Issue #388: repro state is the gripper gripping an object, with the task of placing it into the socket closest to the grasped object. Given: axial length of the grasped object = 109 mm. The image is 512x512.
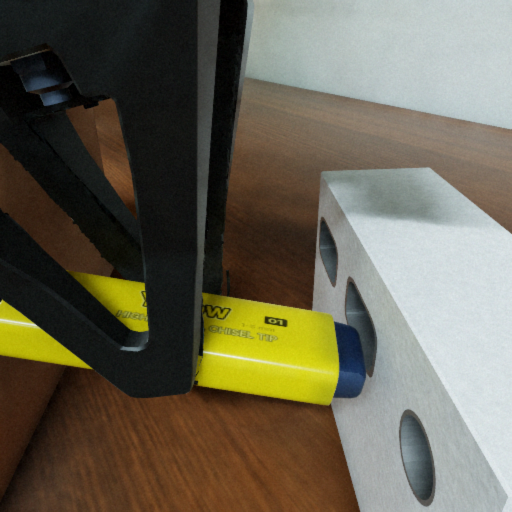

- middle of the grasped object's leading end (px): (359, 361)
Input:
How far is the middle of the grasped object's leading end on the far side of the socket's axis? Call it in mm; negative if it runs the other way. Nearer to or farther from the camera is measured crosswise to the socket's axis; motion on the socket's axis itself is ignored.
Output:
-9.5
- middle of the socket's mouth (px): (358, 323)
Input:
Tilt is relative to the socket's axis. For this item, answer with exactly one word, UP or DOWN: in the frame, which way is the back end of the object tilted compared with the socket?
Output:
UP
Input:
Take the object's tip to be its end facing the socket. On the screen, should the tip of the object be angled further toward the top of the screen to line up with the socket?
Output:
Yes
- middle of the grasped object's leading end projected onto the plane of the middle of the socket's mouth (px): (373, 360)
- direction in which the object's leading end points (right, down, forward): [0.99, 0.16, 0.01]
